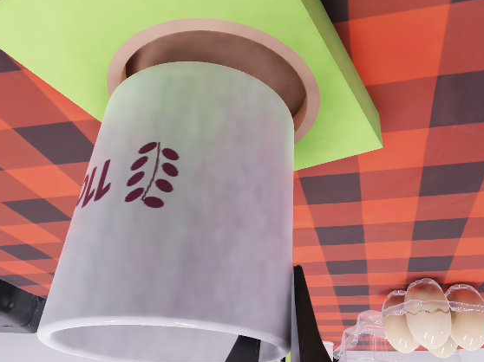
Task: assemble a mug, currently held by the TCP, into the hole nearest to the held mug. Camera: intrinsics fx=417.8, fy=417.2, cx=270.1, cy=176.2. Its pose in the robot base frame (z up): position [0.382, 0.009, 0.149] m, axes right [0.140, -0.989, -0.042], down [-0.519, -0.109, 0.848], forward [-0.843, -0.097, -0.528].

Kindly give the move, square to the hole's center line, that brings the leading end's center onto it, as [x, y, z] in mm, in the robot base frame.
[3.9, -4.2, 0.0]
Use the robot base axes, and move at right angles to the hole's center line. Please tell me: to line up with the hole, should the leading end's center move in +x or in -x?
+x
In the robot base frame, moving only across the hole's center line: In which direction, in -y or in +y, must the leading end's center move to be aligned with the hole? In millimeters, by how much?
4.2 mm -y
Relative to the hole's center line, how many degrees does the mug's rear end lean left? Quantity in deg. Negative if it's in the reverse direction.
-1.2
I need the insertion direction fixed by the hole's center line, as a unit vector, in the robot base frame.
[0.00, 0.00, -1.00]
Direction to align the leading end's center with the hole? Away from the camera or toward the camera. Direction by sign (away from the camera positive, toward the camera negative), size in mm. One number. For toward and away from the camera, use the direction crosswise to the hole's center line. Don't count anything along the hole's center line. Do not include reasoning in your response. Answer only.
-4.2
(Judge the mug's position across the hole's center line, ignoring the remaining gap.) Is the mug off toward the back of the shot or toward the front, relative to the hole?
Toward the back
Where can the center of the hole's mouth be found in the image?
[214, 105]
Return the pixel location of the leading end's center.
[203, 125]
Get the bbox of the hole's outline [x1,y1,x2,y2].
[119, 30, 307, 157]
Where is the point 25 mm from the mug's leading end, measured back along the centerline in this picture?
[196, 171]
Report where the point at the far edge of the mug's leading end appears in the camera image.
[196, 172]
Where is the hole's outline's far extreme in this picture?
[206, 156]
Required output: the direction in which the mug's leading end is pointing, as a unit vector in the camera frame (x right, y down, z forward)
[0.02, -0.85, 0.53]
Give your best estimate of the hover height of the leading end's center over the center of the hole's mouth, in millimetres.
9.7
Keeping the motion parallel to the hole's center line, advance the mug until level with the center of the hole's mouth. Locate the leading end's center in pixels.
[205, 109]
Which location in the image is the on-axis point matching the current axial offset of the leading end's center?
[212, 121]
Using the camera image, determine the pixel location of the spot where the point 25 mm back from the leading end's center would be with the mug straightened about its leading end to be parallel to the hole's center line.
[195, 171]
